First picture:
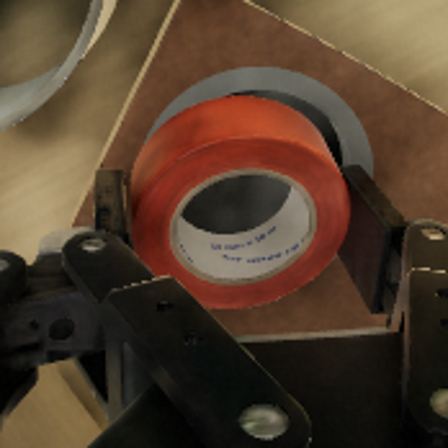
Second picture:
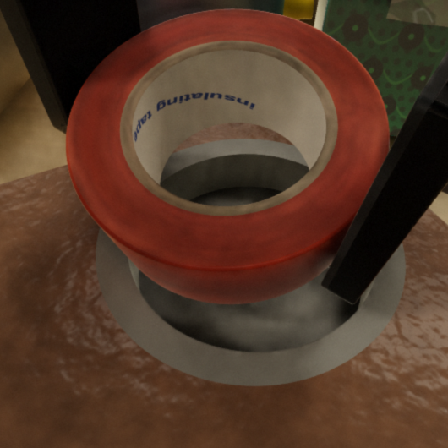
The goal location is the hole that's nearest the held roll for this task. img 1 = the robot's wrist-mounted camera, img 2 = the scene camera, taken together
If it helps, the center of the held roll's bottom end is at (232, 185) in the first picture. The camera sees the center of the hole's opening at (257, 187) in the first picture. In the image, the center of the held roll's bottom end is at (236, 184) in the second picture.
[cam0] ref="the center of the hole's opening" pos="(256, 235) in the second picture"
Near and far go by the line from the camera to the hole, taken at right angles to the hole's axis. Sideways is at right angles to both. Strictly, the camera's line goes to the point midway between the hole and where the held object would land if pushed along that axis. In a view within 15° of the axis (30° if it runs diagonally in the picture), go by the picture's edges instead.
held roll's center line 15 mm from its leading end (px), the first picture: (241, 221)
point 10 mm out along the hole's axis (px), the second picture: (259, 203)
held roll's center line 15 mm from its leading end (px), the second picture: (230, 136)
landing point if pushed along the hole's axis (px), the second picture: (235, 210)
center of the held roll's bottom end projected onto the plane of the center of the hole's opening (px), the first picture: (229, 174)
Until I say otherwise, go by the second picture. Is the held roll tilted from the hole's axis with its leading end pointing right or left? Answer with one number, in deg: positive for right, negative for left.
4
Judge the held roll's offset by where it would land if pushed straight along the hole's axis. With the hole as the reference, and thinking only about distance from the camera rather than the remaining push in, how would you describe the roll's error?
Further from the camera than the target
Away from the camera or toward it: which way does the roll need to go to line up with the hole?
toward
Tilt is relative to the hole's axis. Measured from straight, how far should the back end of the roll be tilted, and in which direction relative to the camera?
14°, away from the camera
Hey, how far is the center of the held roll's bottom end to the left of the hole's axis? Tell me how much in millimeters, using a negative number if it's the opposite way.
5.0
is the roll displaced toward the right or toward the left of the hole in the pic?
toward the left
